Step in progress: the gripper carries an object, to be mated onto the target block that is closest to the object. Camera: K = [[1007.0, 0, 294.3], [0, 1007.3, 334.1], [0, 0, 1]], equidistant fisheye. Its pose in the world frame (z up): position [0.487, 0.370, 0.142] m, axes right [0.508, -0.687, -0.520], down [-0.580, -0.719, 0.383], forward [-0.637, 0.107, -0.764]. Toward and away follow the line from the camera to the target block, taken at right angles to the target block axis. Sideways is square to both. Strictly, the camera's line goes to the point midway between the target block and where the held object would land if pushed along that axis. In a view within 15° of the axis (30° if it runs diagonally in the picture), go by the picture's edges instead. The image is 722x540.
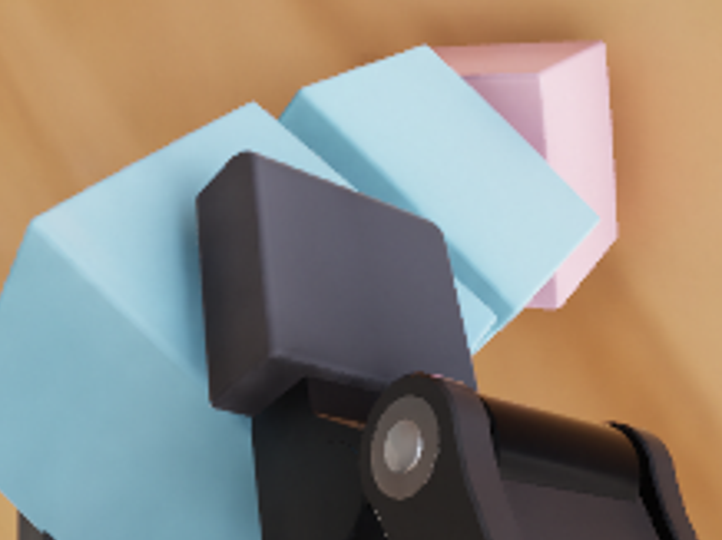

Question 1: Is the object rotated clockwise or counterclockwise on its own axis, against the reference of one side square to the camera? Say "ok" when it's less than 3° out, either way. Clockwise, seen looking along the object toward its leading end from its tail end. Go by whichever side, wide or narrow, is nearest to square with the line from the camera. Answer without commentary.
counterclockwise
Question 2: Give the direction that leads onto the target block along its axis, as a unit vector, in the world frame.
[0.00, 0.00, -1.00]
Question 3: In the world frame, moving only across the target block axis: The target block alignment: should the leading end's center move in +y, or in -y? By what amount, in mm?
-y, 0.3 mm
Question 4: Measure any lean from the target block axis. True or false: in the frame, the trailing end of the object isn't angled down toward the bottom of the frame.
False
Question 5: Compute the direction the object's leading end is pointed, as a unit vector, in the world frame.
[0.05, 0.06, -1.00]
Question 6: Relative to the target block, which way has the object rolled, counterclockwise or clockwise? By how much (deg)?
counterclockwise, 2°
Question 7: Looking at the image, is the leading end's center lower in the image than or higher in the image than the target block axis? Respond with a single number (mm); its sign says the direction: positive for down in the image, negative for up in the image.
-0.4
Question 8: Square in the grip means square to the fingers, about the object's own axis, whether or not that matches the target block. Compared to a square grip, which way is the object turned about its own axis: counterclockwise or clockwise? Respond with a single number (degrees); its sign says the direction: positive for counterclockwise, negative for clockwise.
+8
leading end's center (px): [299, 304]
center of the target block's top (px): [323, 291]
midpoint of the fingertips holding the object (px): [205, 366]
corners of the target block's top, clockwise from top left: [297, 84], [521, 309], [345, 472], [162, 277]
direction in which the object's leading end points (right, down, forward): [0.50, -0.45, 0.74]
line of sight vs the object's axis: 41°
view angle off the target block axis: 37°
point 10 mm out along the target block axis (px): [271, 328]
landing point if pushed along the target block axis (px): [322, 288]
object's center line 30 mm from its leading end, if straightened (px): [99, 444]
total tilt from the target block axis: 4°
